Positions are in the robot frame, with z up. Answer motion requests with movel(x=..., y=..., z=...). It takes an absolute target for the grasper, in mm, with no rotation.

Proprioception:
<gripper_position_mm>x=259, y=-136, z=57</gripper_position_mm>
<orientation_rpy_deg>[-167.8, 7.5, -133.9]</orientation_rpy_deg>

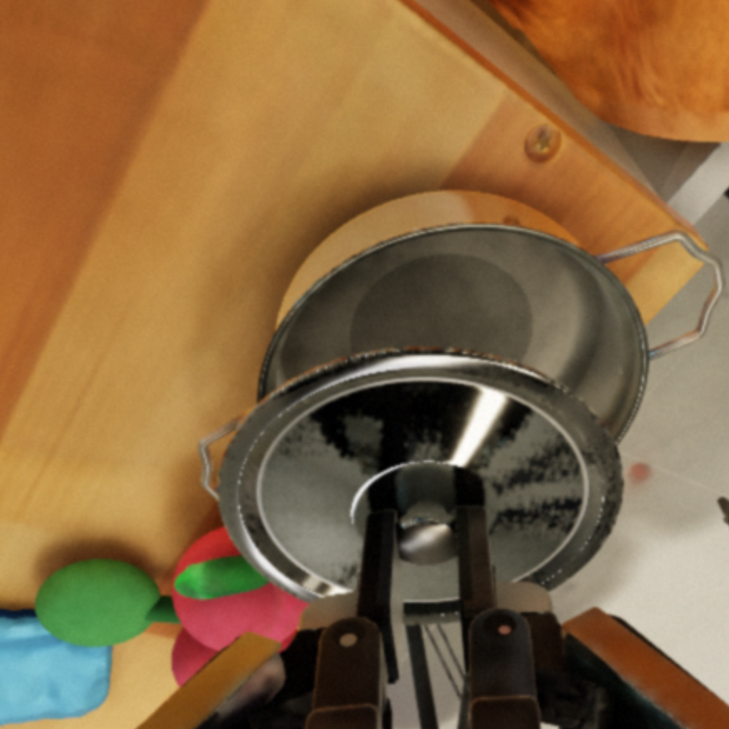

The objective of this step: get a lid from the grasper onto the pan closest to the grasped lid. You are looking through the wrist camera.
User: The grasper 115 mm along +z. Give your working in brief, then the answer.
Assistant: Now at x=259, y=-136, z=57
Move by x=0, y=0, z=115
x: 259 + 0 = 259
y: -136 + 0 = -136
z: 57 + 115 = 172
So: movel(x=259, y=-136, z=172)
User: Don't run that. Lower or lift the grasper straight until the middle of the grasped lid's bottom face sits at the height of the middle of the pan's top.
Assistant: movel(x=259, y=-136, z=39)
